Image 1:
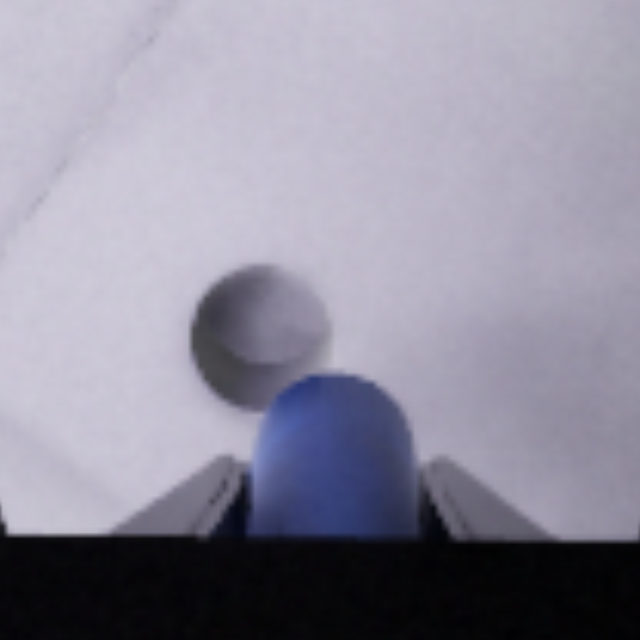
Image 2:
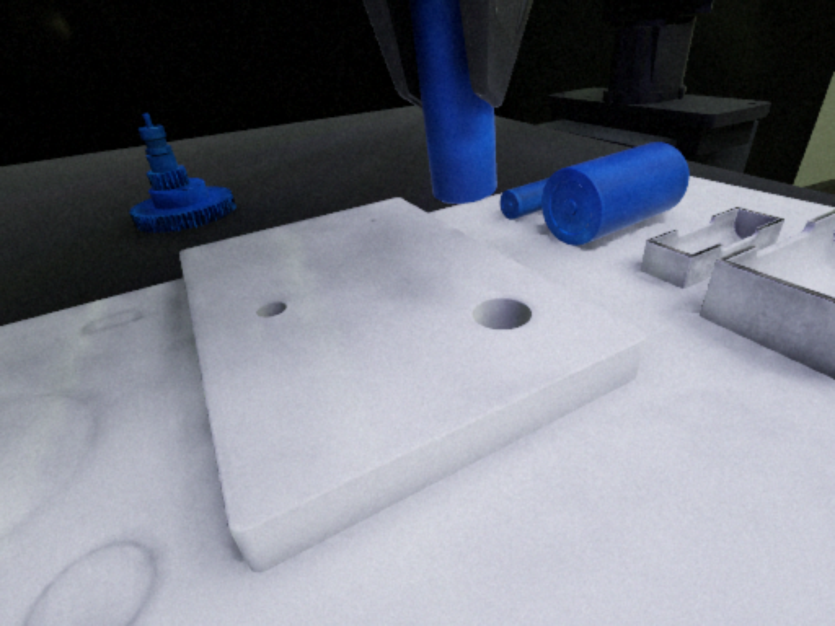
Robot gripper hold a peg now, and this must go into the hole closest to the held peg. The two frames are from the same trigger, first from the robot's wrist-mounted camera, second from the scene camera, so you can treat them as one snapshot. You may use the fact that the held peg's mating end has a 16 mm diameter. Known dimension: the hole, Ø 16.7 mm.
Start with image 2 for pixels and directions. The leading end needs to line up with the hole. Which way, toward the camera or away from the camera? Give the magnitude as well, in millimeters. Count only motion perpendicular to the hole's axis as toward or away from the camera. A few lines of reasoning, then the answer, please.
Image 2: leading end at (464, 191), hole at (501, 312)
Image 1: leading end at (334, 456), hole at (262, 338)
Let g be the gap along the axis, d the offset away from image 2's camera, and s the offset to the right in image 2
s ≈ -9.8 mm
In image 2 it looks 30.4 mm out along the axis: 0.84 g + 0.54 d + 0.02 s = 30.4
In image 1 it looks 9.4 mm out along the axis: 0.37 g + 0.81 d + 0.44 s = 9.4
Solving: g = 36.2 mm, d = 0.4 mm
=> Toward, 0.4 mm
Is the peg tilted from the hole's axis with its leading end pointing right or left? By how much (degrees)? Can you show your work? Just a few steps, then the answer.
Leading end at (464, 191)
30 mm back along its center line: (454, 56)
If it were straight, that would be at (460, 54)
The difference has a component of 6.0 px left
At about 4.7 px/mm, that's 6.0 / 4.7 = 1.3 mm
Its tail end leans asin(1.3 / 30) = 2° that way, so its leading end points right
=> Right, 2°
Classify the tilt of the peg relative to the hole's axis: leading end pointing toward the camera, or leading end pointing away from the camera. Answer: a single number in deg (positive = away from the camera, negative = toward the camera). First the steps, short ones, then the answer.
If it were straight, the peg would be seen about 73° from end-on
It's seen about 68° from end-on
Its tail end leans 73 - 68 = 5° toward the camera, so its leading end points away from the camera
=> 5
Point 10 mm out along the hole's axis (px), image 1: (257, 374)
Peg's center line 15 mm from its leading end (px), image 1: (332, 519)
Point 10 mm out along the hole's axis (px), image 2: (502, 282)
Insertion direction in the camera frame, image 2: [0.08, 0.84, 0.53]
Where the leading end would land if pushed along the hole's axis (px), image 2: (467, 312)
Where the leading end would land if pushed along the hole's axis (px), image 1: (340, 312)
